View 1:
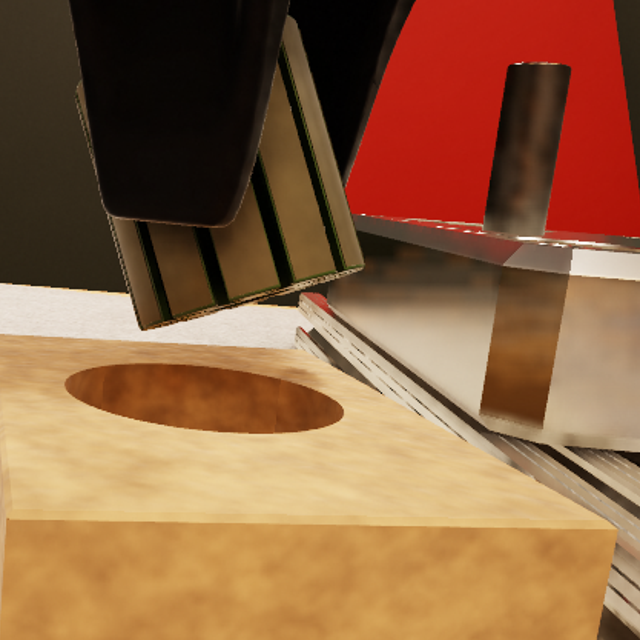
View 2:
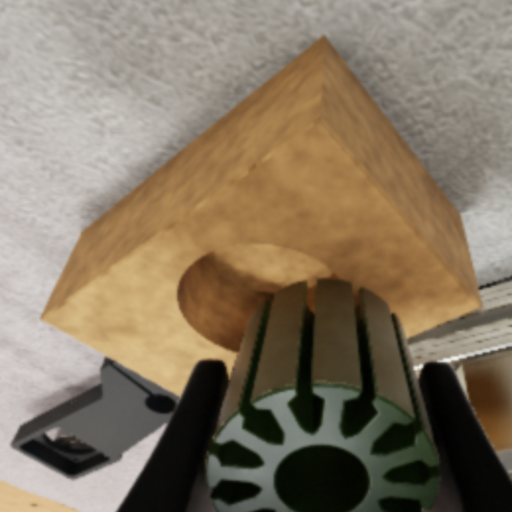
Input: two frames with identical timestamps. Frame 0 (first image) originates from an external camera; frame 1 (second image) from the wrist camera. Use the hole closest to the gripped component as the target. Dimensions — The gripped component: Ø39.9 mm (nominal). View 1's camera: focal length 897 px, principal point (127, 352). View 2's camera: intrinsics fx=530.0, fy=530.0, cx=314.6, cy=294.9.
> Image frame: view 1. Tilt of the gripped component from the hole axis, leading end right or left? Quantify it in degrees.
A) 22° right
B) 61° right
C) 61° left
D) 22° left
A
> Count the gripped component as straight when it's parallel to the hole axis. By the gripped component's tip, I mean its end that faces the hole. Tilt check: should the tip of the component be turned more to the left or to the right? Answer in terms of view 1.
left
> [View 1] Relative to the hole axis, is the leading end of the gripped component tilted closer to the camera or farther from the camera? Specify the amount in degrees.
9° closer
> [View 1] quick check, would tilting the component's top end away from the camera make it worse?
yes
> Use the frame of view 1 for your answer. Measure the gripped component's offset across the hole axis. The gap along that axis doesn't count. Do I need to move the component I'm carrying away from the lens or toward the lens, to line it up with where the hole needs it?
I need to move it toward the lens.
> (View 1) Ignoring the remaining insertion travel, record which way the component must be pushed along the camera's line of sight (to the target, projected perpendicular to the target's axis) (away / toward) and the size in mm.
Toward, 14.6 mm
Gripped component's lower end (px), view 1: (251, 300)
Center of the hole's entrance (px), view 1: (202, 393)
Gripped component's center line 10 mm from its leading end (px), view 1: (235, 244)
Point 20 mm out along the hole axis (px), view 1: (215, 269)
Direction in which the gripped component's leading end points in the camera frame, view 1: [0.27, 0.96, -0.01]
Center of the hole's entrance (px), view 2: (263, 307)
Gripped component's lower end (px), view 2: (324, 353)
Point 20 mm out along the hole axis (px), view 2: (256, 372)
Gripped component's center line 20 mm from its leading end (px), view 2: (323, 403)
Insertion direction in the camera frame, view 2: [0.03, -0.74, 0.67]
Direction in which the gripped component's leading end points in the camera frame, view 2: [0.02, -0.42, 0.91]
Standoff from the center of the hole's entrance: 14.0 mm
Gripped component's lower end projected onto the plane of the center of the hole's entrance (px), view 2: (325, 309)
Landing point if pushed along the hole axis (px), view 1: (242, 379)
